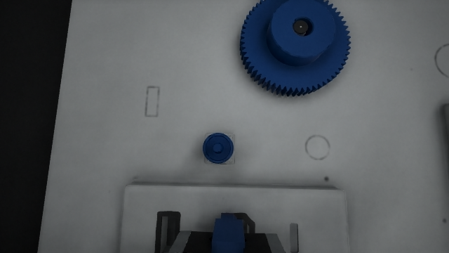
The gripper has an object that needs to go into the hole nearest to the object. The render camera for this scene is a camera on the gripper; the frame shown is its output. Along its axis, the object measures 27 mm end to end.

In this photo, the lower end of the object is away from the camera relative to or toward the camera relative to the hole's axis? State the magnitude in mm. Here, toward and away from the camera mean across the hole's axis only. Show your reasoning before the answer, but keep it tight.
Leading end at (228, 229), hole at (239, 237)
Gap along the axis ≈ 1.1 mm
Pushed straight in, it lands at (228, 228)
Its miss has a component of 9.7 px toward the camera
Scale that way ≈ 2.09 px/mm
Offset = 9.7 / 2.09 = 4.6 mm
So: Toward, 4.6 mm
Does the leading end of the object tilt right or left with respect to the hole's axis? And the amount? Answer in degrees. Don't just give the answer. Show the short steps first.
Leading end at (228, 229)
10 mm back along its center line: (228, 242)
If it were straight, that would be at (228, 239)
The difference has a component of 0.5 px left
At about 2.21 px/mm, that's 0.5 / 2.21 = 0.2 mm
Its tail end leans asin(0.2 / 10) = 1° that way, so its leading end points right
So: Right, 1 deg
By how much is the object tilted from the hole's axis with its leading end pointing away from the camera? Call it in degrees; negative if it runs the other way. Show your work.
Leading end at (228, 229)
10 mm back along its center line: (228, 242)
If it were straight, that would be at (228, 239)
The difference has a component of 2.9 px away from the camera
At about 2.38 px/mm, that's 2.9 / 2.38 = 1.2 mm
Its tail end leans asin(1.2 / 10) = 7° that way, so its leading end points toward the camera
So: -7
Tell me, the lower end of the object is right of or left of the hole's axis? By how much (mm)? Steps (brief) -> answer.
Leading end at (228, 229), hole at (239, 237)
Gap along the axis ≈ 1.1 mm
Pushed straight in, it lands at (228, 228)
Its miss has a component of 10.2 px left
Scale that way ≈ 1.96 px/mm
Offset = 10.2 / 1.96 = 5.2 mm
So: Left, 5.2 mm
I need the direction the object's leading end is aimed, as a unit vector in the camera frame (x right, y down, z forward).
[0.04, 0.00, 1.00]
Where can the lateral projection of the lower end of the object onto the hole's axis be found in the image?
(239, 238)
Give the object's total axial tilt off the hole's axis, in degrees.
7 deg
